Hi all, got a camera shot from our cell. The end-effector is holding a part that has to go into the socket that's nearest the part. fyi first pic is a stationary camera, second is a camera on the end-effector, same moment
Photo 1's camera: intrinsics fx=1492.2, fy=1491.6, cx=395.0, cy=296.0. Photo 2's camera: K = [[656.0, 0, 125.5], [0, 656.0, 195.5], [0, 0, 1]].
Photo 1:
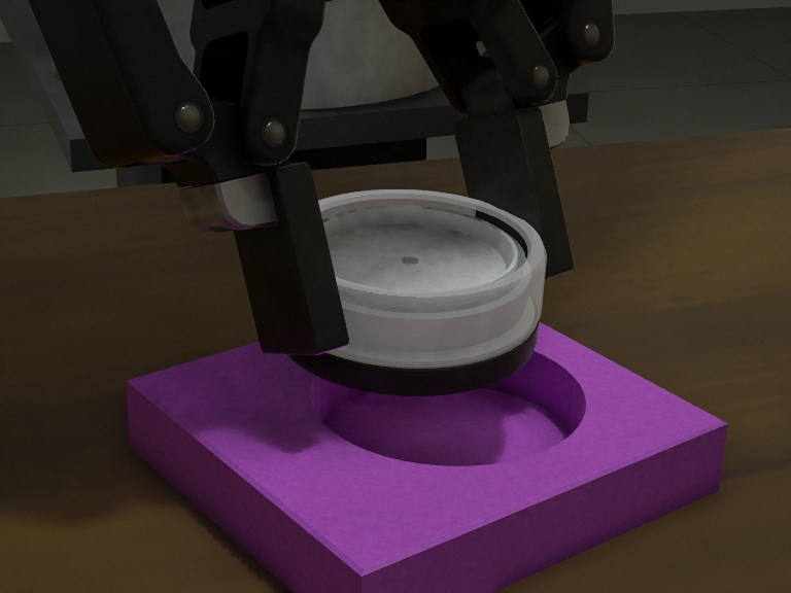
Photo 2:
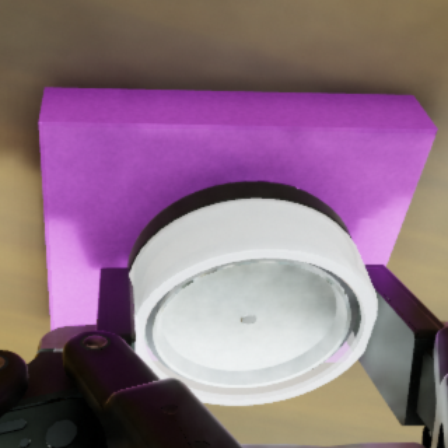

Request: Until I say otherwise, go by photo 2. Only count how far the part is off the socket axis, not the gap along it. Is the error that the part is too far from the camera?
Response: No
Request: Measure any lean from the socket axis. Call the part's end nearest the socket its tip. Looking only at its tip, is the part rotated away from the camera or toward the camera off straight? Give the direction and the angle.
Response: Toward the camera, 2°
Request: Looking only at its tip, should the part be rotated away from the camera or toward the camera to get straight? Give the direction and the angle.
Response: Away from the camera, 2°
